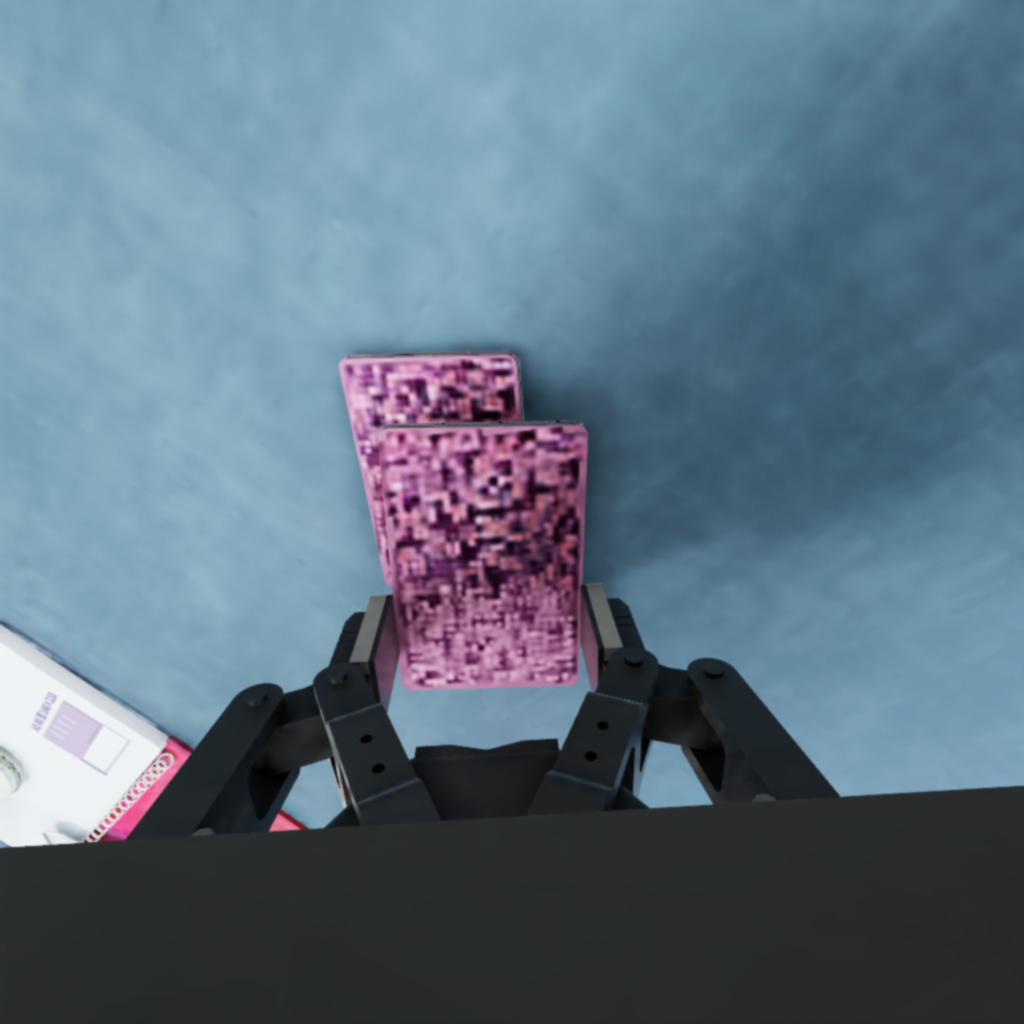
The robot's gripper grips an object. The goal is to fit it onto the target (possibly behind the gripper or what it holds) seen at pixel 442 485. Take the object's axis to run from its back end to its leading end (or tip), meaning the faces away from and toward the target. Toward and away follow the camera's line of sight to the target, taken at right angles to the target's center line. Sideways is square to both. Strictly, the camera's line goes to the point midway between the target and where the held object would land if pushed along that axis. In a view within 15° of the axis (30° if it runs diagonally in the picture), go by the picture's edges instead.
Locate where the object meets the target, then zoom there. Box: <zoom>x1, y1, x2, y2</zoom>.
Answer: <zoom>130, 170, 750, 790</zoom>
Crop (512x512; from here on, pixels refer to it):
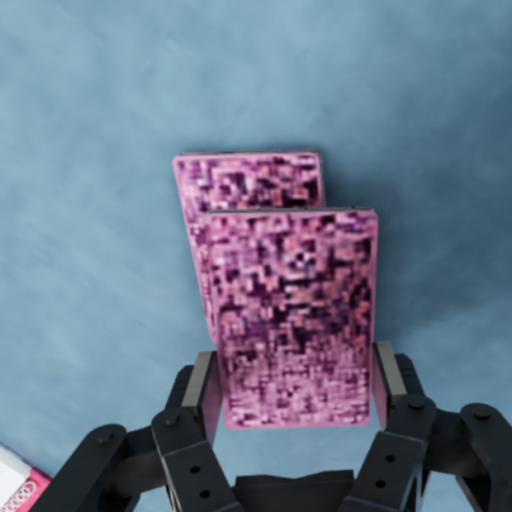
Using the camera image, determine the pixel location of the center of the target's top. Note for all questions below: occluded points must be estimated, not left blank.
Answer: (257, 260)
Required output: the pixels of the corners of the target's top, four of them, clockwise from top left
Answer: (170, 155), (319, 152), (334, 352), (210, 344)
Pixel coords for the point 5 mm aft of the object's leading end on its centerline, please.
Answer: (294, 328)
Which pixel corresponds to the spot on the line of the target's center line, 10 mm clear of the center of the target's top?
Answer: (250, 271)
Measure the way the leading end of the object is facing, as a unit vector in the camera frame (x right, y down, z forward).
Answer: [-0.03, -0.39, 0.92]
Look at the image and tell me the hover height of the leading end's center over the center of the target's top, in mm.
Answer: 25 mm
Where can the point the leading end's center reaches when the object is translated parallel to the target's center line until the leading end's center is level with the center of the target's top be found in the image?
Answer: (309, 290)
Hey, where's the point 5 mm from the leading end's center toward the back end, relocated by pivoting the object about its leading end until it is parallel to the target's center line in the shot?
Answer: (291, 330)
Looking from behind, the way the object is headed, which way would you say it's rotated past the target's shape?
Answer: Clockwise.
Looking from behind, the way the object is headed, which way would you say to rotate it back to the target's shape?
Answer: Counterclockwise.
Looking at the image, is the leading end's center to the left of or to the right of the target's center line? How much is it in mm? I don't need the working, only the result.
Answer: right, 25 mm
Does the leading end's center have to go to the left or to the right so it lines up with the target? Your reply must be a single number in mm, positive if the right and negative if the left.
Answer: -25
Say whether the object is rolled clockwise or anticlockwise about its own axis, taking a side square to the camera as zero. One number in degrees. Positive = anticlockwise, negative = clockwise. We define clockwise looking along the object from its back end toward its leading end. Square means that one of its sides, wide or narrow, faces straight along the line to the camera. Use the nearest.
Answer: +2
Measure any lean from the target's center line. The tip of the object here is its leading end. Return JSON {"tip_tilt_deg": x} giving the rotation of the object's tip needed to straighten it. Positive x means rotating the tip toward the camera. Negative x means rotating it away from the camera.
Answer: {"tip_tilt_deg": 13}
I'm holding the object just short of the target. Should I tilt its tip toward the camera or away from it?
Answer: Toward the camera.
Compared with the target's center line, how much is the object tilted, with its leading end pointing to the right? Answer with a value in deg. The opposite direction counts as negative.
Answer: -9
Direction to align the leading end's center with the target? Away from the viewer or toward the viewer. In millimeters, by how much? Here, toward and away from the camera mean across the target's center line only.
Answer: toward, 1 mm
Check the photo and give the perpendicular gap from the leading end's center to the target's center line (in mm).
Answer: 25 mm
